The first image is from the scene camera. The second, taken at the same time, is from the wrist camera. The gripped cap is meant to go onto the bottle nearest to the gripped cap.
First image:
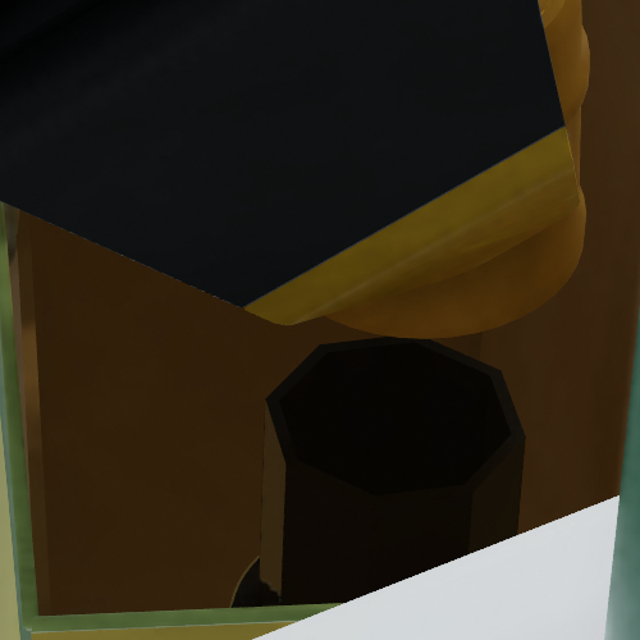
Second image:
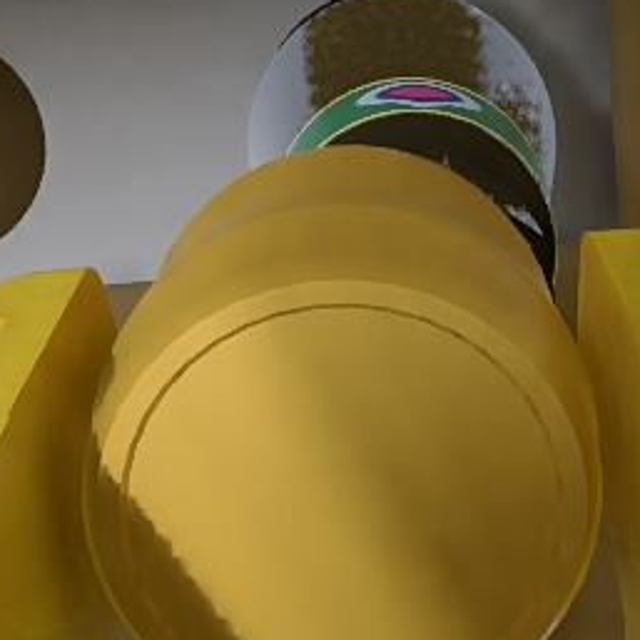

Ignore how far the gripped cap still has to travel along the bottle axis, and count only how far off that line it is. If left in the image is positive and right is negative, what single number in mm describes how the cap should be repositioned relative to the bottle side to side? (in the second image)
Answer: -6.5 mm
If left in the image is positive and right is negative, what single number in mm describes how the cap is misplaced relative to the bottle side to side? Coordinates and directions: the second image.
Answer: +6.5 mm
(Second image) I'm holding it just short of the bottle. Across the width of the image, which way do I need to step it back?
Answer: To the right.
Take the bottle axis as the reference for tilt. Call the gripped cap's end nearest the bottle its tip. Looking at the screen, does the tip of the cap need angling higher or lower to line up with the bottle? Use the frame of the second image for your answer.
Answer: Lower
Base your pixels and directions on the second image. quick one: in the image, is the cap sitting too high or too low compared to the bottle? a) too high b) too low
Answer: a
